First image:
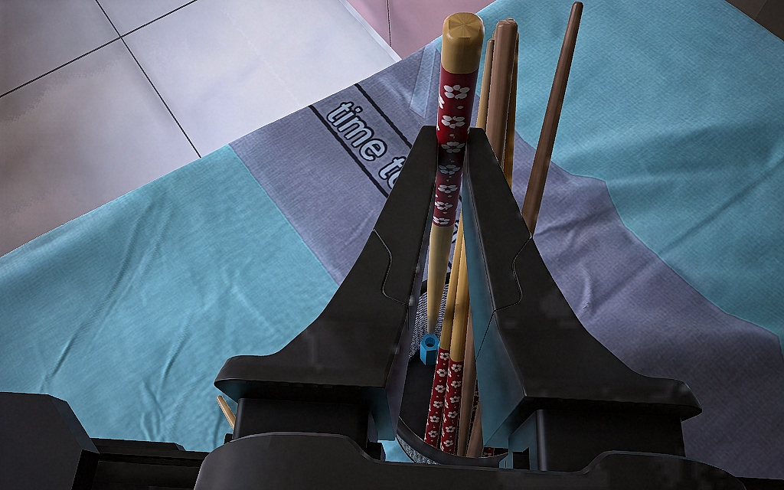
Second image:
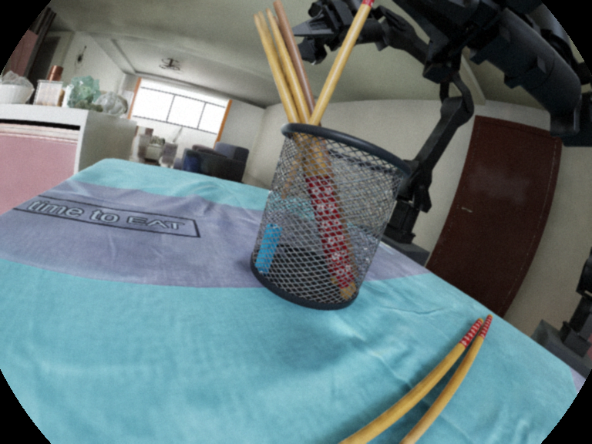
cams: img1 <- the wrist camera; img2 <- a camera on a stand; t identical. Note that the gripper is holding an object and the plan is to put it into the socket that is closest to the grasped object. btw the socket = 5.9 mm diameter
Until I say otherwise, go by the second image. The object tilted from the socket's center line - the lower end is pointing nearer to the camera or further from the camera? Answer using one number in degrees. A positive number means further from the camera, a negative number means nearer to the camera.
0
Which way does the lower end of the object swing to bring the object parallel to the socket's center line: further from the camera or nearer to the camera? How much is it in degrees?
0°
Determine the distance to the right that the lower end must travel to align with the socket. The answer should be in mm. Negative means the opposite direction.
0.5
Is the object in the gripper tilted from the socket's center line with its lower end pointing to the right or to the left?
left
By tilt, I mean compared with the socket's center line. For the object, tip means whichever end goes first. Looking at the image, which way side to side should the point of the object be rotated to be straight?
Right
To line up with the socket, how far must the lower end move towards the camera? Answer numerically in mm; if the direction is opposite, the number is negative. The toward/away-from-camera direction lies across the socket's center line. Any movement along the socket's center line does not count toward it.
0.1
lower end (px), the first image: (430, 331)
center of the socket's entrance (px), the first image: (430, 342)
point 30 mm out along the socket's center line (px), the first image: (431, 326)
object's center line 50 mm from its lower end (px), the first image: (433, 306)
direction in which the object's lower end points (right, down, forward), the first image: [0.03, 0.37, 0.93]
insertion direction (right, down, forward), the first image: [0.04, 0.43, 0.90]
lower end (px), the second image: (282, 199)
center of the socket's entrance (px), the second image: (274, 226)
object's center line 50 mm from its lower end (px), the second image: (313, 124)
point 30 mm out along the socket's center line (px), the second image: (289, 181)
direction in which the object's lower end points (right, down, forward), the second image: [-0.37, 0.90, 0.23]
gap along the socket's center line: 18.1 mm
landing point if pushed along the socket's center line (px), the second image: (274, 226)
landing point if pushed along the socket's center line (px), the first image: (430, 341)
